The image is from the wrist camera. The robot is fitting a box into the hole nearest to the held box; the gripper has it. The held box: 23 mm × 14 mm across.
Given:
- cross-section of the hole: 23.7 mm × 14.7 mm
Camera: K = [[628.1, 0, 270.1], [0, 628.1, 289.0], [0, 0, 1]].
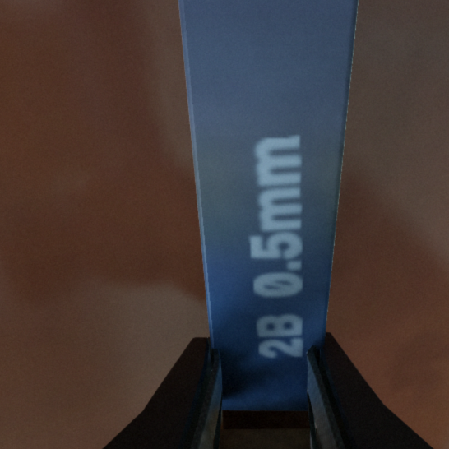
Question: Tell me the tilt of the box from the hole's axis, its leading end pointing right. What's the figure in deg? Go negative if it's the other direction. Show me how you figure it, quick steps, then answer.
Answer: Leading end at [267, 387]
50 mm back along its center line: [268, 216]
If it were straight, that would be at [269, 194]
The difference has a component of 1.0 px left
At about 5.46 px/mm, that's 1.0 / 5.46 = 0.2 mm
Its tail end leans asin(0.2 / 50) = 0° that way
Answer: 0
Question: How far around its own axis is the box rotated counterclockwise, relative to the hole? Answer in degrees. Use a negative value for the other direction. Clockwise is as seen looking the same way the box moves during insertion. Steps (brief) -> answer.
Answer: Across its leading end, its midline runs from [218, 386] to [316, 387]
Matched to the hole, that would run from [218, 387] to [316, 386]
So it's rolled about 1° clockwise
Answer: -1
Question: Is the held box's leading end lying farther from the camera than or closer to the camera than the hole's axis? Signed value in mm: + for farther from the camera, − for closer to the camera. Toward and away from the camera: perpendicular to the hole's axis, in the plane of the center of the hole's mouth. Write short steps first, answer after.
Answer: Leading end at [267, 387], hole at [269, 405]
Gap along the axis ≈ 6.2 mm
Pushed straight in, it lands at [267, 405]
Its miss has a component of 0.5 px closer to the camera
Scale that way ≈ 3.05 px/mm
Offset = 0.5 / 3.05 = 0.2 mm
Answer: -0.2
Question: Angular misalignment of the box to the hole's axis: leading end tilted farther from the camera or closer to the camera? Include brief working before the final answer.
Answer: Leading end at [267, 387]
50 mm back along its center line: [268, 216]
If it were straight, that would be at [269, 194]
The difference has a component of 19.6 px closer to the camera
At about 2.58 px/mm, that's 19.6 / 2.58 = 7.6 mm
Its tail end leans asin(7.6 / 50) = 9° that way, so its leading end points farther from the camera
Answer: farther
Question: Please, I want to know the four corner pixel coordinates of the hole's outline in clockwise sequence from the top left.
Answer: [221, 384], [316, 383], [321, 428], [218, 429]
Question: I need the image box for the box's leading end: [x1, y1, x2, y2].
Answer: [216, 363, 318, 412]
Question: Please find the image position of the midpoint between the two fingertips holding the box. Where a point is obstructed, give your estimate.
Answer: [266, 365]
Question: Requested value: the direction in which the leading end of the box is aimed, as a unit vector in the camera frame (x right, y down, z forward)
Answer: [-0.01, 0.72, 0.70]
